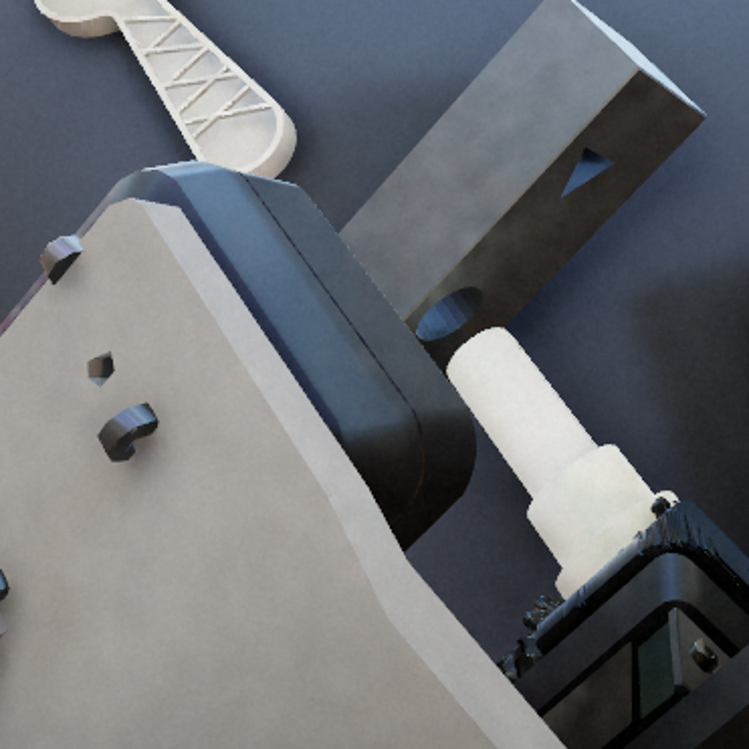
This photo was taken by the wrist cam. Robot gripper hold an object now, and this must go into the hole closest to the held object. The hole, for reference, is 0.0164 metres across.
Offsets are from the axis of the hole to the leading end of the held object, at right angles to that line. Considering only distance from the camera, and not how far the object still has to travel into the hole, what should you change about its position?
Move it farther from the camera

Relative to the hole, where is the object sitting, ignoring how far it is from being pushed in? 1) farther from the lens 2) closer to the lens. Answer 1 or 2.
2

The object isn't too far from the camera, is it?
No, it isn't.
